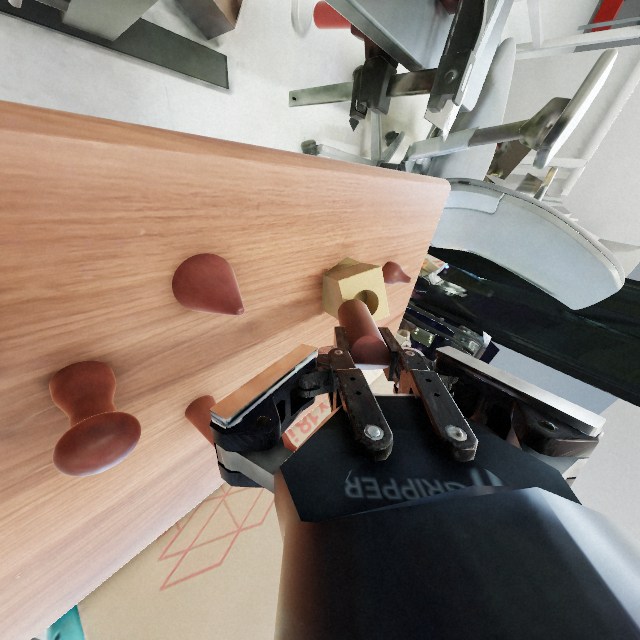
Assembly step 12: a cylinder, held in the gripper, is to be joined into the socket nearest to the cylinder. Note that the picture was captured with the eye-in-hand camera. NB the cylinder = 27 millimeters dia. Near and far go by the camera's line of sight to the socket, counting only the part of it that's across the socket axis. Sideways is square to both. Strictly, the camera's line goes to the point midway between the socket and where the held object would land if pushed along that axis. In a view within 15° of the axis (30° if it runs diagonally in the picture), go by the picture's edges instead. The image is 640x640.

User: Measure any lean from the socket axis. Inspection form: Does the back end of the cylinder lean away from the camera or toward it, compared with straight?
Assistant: The back end leans 9.4° toward the camera.

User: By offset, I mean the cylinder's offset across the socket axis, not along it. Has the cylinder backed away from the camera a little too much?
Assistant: No

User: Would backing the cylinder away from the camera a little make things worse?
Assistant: No

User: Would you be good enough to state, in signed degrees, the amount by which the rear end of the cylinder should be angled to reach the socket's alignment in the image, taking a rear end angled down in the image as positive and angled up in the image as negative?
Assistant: -14.2°

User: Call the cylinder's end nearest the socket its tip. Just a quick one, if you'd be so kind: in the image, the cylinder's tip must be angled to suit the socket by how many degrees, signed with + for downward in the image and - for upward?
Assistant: +14.2°

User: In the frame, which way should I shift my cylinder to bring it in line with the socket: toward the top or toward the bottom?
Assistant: top

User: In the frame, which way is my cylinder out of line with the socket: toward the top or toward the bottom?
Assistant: bottom

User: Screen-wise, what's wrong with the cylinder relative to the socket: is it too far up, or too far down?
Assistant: It's too far down on the screen.
